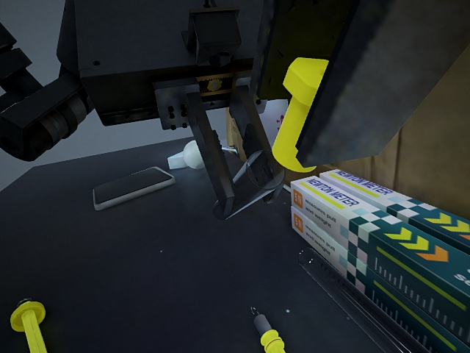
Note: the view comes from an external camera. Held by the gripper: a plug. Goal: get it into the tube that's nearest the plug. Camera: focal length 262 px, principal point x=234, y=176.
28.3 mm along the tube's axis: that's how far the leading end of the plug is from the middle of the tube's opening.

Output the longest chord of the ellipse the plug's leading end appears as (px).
48 px
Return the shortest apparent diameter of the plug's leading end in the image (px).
27 px
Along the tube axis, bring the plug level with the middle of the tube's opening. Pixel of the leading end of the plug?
x=268, y=176
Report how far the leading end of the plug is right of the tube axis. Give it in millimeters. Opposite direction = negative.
1
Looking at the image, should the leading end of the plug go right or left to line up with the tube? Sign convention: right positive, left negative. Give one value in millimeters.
-1
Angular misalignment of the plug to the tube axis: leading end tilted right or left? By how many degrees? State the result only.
Left, 3°
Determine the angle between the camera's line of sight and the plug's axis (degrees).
55°
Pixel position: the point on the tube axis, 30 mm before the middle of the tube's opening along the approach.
x=292, y=145
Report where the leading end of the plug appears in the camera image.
x=294, y=156
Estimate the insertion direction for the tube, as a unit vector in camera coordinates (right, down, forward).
[-0.18, 0.25, 0.95]
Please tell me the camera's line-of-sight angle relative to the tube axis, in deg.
24°
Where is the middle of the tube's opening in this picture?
x=266, y=169
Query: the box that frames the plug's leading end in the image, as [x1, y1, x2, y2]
[271, 141, 316, 173]
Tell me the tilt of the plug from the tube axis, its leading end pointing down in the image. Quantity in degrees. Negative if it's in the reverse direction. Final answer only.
30
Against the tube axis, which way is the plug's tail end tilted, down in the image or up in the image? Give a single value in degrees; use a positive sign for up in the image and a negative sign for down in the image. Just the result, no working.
30
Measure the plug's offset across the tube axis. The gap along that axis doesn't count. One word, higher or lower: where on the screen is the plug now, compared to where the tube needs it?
lower
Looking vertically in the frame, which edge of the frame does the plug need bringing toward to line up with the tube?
The top edge
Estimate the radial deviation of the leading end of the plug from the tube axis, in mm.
3 mm
